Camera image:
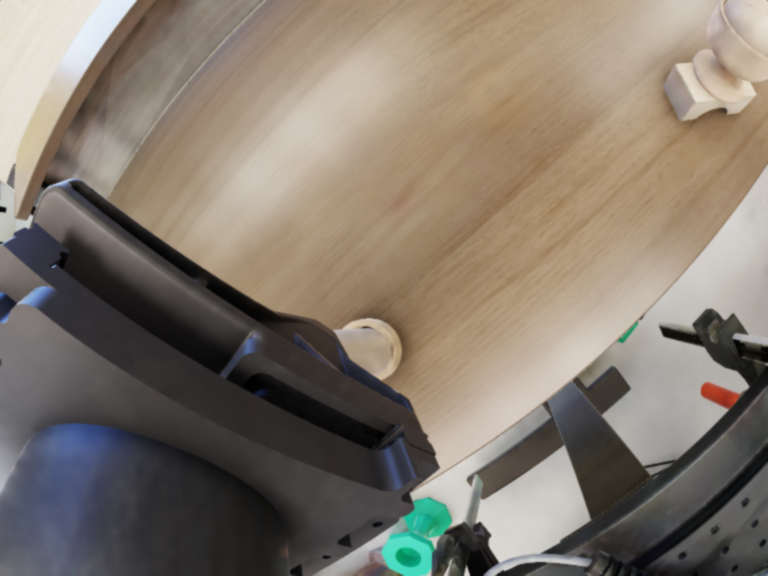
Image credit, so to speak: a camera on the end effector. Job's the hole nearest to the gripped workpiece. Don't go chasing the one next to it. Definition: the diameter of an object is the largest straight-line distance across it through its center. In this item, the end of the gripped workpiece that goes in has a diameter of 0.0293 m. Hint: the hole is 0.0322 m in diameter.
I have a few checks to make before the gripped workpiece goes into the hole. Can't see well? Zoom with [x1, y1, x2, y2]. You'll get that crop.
[320, 300, 430, 410]
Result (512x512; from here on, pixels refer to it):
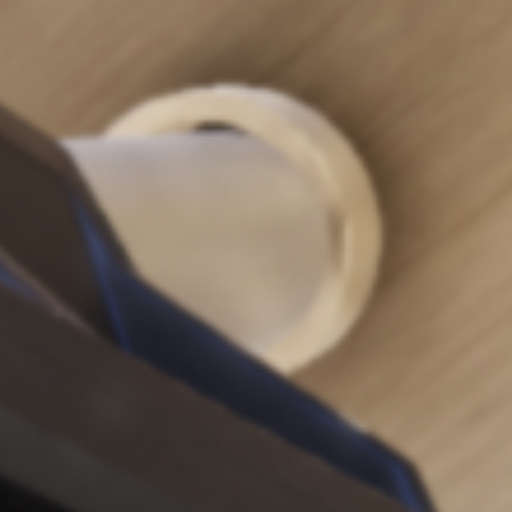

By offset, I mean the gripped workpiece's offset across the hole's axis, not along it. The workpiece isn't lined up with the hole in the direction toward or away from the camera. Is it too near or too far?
Too near

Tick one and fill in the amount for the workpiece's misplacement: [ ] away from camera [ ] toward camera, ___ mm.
Toward camera, 3 mm

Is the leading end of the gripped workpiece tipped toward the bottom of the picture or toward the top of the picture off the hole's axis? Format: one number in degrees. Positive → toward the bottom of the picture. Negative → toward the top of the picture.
1

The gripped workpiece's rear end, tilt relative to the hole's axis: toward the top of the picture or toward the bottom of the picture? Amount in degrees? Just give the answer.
up, 1 deg
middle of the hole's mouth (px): (201, 244)
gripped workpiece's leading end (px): (225, 242)
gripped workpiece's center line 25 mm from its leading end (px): (146, 260)
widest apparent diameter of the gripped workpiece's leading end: 223 px
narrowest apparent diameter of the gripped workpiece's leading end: 206 px
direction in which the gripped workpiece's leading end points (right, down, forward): [0.33, 0.08, 0.94]
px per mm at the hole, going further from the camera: 6.9
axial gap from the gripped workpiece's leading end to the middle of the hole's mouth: 1 mm
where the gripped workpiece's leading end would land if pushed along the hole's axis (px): (226, 242)
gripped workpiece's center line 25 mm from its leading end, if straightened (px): (145, 265)
